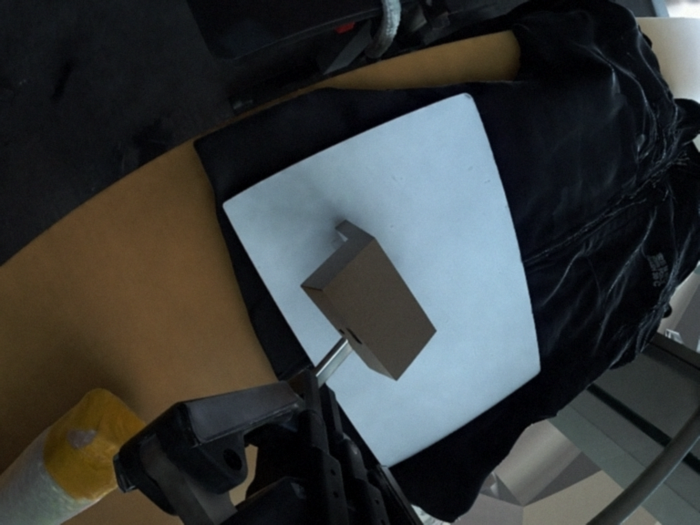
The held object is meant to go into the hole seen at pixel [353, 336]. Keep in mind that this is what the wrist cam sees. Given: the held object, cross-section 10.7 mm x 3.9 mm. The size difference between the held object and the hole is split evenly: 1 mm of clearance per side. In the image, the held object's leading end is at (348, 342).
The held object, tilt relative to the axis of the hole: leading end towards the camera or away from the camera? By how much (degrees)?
0 deg

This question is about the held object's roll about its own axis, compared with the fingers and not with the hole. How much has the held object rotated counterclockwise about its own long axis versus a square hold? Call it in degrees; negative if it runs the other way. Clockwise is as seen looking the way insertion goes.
-26

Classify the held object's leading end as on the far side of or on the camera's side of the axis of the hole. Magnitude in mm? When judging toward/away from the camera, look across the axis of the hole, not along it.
Can't tell exactly from this view: somewhere between 8.0 mm to the camera's side and 2.0 mm to the far side. I'd look again from closer, or from another side.

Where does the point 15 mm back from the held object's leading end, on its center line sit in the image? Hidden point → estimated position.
(329, 364)

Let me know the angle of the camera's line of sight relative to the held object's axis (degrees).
77

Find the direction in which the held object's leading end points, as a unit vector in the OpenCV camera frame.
[0.63, -0.67, 0.39]

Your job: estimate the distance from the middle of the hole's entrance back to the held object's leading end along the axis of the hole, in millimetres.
5.8

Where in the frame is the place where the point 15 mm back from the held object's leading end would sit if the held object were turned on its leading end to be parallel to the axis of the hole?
(329, 363)

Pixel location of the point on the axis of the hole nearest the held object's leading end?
(346, 343)

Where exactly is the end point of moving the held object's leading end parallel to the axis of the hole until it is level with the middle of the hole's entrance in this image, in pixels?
(355, 334)
